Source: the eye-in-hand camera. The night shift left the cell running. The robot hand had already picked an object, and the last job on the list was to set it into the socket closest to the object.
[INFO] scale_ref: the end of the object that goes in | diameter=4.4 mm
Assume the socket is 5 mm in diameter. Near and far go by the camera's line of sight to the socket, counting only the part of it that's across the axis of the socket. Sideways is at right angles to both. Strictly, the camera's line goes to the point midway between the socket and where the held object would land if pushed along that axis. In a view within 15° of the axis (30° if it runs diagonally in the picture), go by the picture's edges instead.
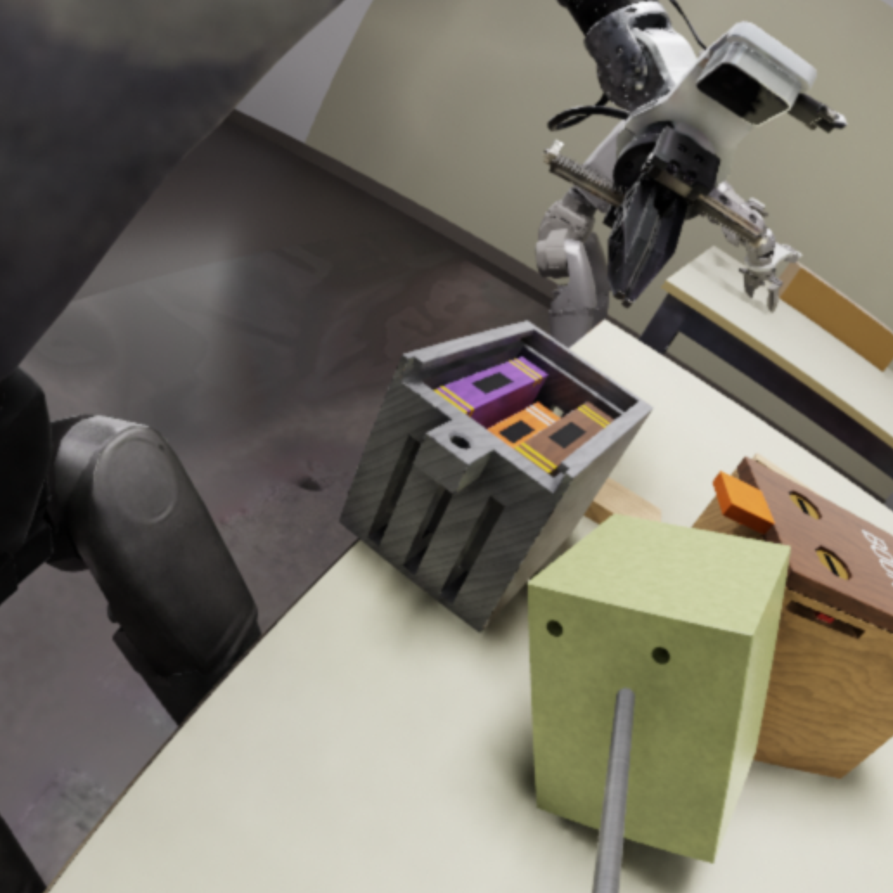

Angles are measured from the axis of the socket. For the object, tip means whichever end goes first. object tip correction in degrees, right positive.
16
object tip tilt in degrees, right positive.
-16
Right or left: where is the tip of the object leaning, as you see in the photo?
left
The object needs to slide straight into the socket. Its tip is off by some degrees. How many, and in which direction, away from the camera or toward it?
10 degrees, away from the camera.
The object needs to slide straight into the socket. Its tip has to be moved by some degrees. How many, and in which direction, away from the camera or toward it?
10 degrees, toward the camera.
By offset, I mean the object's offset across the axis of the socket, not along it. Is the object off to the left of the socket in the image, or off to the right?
It's off to the left.
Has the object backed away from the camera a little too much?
Yes
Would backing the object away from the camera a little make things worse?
Yes
